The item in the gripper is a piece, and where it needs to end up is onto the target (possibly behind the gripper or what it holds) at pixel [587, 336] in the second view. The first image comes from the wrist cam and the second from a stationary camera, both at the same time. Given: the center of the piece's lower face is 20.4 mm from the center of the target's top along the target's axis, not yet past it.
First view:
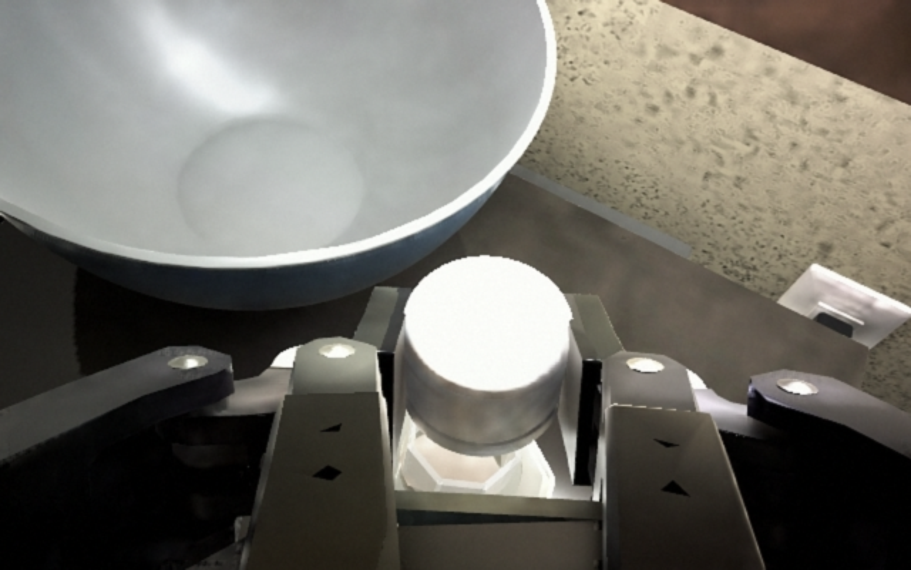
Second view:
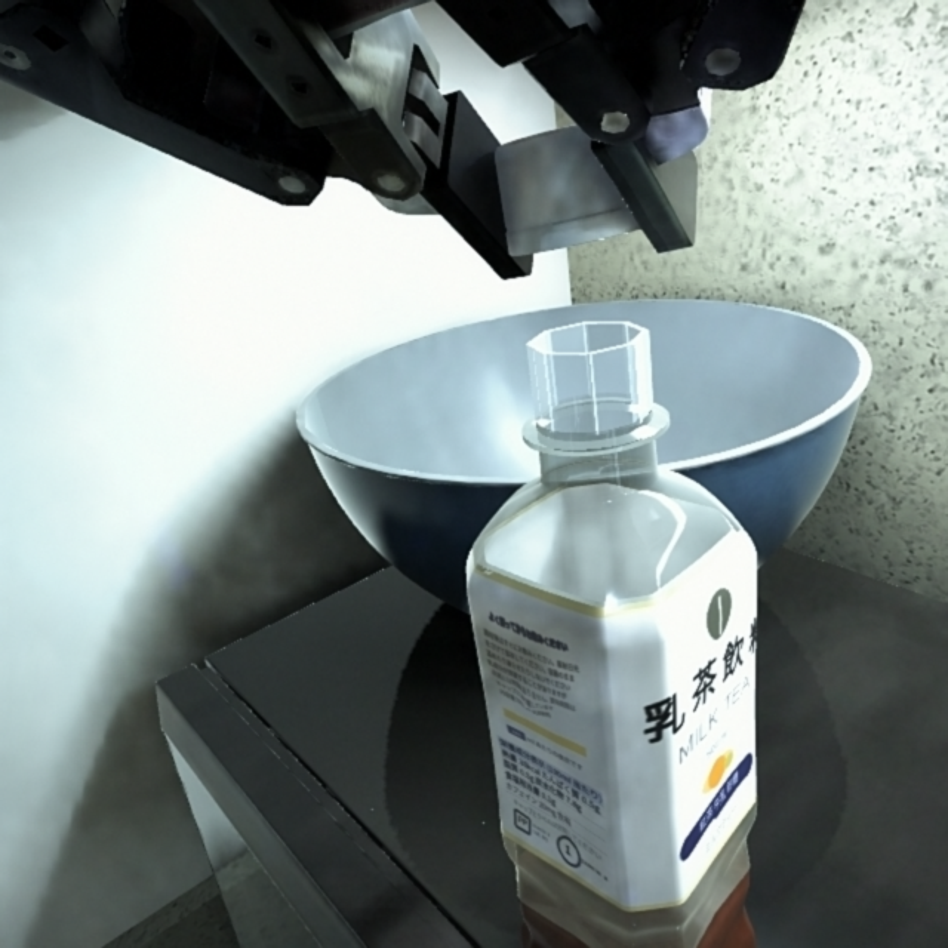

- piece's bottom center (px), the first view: [482, 382]
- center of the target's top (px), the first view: [466, 431]
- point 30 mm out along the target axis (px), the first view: [489, 370]
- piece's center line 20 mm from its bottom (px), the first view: [487, 326]
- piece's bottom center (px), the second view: [583, 239]
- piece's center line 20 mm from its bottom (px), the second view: [566, 138]
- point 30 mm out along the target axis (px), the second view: [575, 192]
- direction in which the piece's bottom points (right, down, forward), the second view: [0.21, 0.93, 0.30]
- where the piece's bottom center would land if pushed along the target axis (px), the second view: [591, 334]
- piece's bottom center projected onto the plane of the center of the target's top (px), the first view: [467, 422]
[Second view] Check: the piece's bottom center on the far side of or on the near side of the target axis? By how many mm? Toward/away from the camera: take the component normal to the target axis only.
far side, 1.9 mm
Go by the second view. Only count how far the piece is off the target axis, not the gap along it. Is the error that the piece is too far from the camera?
Yes
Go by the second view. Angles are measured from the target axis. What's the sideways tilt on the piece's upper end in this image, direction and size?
Left, 5°
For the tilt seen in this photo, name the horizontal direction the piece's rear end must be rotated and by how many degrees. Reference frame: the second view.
Right, 5°
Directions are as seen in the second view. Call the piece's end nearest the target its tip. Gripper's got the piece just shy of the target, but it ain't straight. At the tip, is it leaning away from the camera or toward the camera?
Toward
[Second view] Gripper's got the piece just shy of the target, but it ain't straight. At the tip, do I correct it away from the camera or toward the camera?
Away
